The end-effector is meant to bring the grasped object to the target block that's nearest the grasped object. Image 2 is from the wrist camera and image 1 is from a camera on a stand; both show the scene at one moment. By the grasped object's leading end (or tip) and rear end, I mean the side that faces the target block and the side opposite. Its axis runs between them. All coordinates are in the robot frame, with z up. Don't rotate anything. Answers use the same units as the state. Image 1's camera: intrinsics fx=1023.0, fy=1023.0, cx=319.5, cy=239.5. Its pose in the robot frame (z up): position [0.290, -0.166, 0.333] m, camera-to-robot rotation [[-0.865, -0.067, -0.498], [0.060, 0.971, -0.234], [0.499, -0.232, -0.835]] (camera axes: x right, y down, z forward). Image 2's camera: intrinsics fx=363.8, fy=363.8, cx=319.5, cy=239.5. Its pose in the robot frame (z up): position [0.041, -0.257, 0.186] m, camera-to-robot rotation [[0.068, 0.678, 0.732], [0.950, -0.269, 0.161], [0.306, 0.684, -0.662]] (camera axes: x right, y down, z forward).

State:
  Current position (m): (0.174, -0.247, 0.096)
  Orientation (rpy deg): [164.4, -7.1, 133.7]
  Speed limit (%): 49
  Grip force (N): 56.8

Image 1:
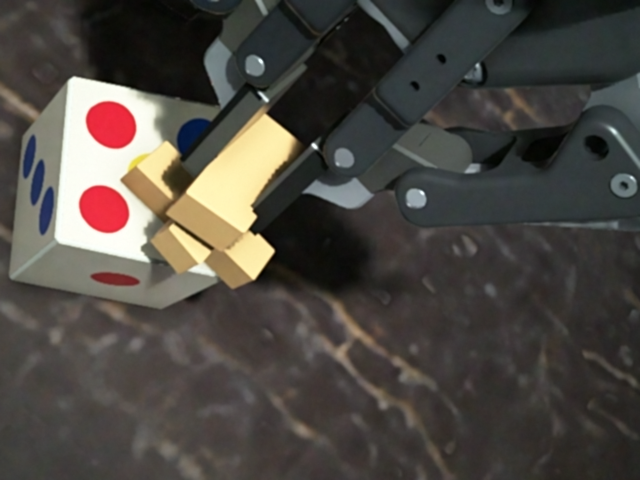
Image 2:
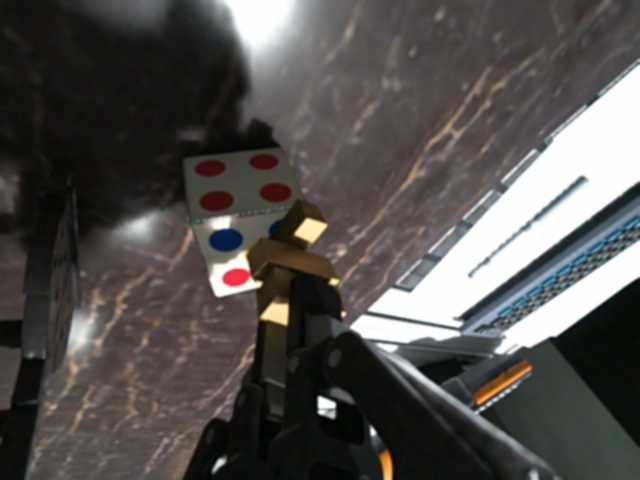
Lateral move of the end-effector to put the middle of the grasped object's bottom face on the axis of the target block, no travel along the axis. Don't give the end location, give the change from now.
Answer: (-0.003, 0.001, 0.000)
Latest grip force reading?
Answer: 56.8 N
